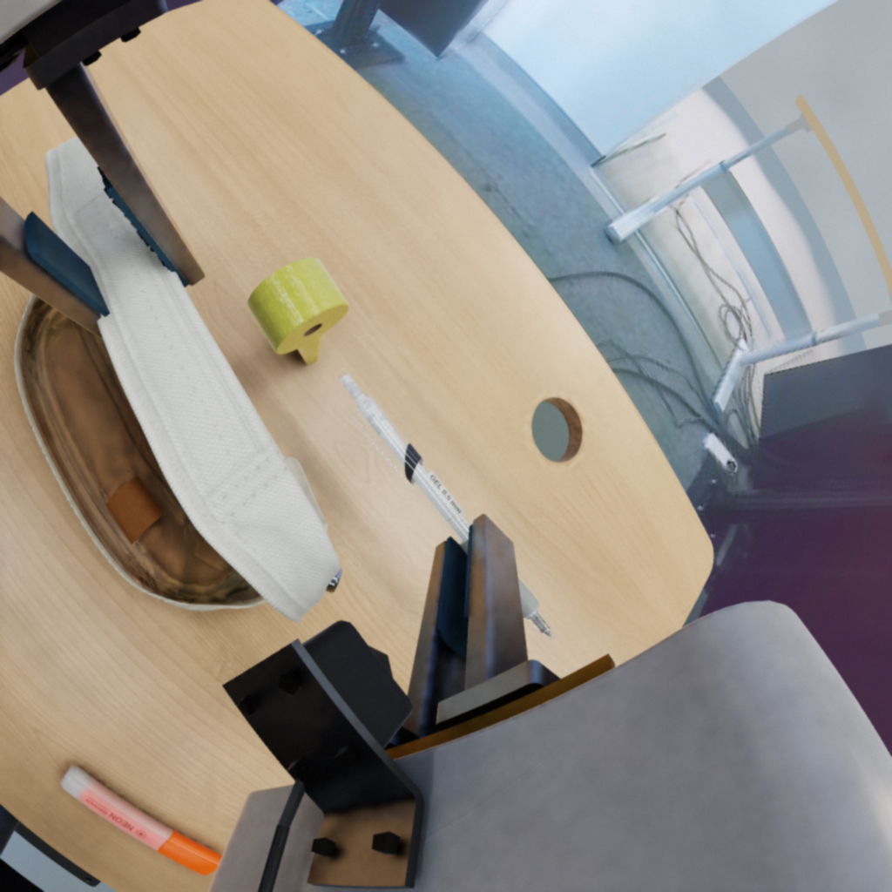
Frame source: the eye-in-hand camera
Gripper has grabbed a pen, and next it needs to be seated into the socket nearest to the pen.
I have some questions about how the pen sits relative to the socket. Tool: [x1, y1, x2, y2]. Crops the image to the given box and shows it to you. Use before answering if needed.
[250, 290, 430, 470]
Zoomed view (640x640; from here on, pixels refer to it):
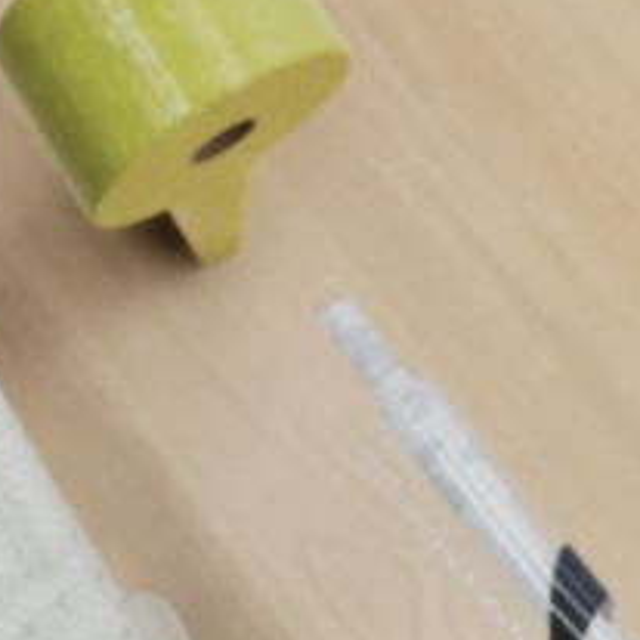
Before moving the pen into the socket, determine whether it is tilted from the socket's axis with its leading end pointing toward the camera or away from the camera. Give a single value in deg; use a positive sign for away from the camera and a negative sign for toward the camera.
+12
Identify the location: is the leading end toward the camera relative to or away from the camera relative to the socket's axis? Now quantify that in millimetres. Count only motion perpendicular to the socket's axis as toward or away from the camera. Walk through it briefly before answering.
Leading end at [319, 290], socket at [223, 141]
Gap along the axis ≈ 22.7 mm
Pushed straight in, it lands at [221, 137]
Its miss has a component of 4.7 px toward the camera
Scale that way ≈ 1.88 px/mm
Offset = 4.7 / 1.88 = 2.5 mm
Answer: toward, 2.5 mm
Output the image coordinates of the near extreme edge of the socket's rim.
[219, 134]
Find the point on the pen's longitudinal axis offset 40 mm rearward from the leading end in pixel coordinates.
[521, 551]
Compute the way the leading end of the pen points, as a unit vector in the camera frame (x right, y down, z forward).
[-0.62, -0.78, 0.05]
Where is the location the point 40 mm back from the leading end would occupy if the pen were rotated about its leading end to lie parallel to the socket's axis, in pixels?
[500, 567]
